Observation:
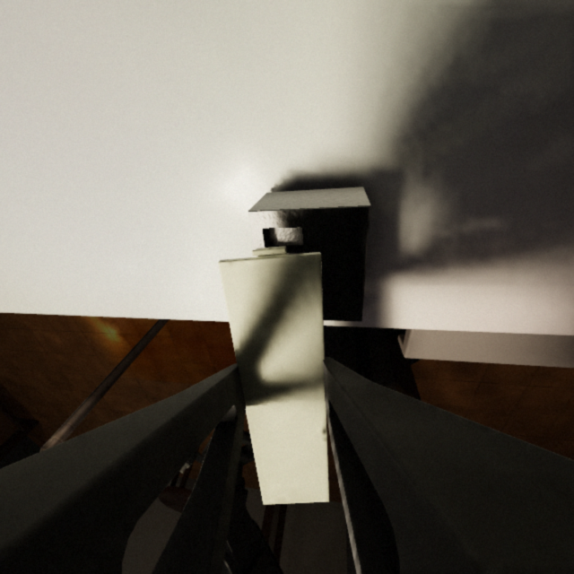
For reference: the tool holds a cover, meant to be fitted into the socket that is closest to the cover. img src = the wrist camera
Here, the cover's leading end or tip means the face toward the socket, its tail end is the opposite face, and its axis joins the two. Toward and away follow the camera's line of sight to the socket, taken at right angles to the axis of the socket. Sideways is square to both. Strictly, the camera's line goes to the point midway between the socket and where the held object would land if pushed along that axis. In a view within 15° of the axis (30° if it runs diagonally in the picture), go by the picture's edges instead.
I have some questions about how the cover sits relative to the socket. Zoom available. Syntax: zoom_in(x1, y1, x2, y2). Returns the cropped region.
zoom_in(230, 200, 340, 310)
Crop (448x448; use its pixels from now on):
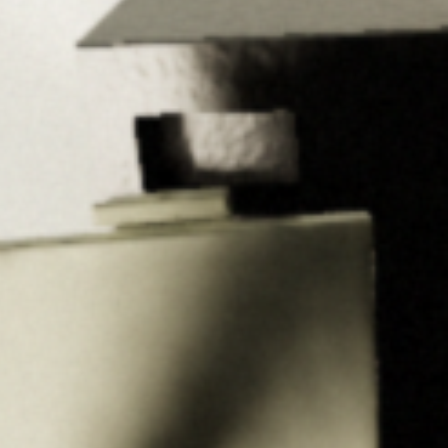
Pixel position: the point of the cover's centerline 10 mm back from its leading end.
(164, 243)
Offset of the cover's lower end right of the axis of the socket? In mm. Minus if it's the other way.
-1.8
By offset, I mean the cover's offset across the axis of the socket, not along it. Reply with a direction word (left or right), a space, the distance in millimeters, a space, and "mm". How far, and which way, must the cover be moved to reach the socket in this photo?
right 1.8 mm
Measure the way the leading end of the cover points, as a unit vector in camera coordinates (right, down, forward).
[0.00, -0.37, 0.93]
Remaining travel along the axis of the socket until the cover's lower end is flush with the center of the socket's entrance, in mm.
13.5 mm
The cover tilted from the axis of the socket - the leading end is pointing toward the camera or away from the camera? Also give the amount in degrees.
away, 13°
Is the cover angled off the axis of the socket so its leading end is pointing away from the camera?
yes
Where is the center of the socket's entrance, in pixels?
(217, 166)
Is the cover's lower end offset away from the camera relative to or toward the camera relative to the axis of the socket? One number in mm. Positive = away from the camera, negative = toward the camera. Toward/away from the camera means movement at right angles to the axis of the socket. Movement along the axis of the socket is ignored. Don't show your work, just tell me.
-1.0
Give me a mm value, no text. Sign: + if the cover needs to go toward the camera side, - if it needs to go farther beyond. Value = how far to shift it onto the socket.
-1.0
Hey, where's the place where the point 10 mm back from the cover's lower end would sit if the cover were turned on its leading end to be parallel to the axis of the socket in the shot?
(143, 265)
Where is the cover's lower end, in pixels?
(172, 208)
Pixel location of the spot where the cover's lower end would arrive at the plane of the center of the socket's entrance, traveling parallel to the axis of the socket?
(204, 147)
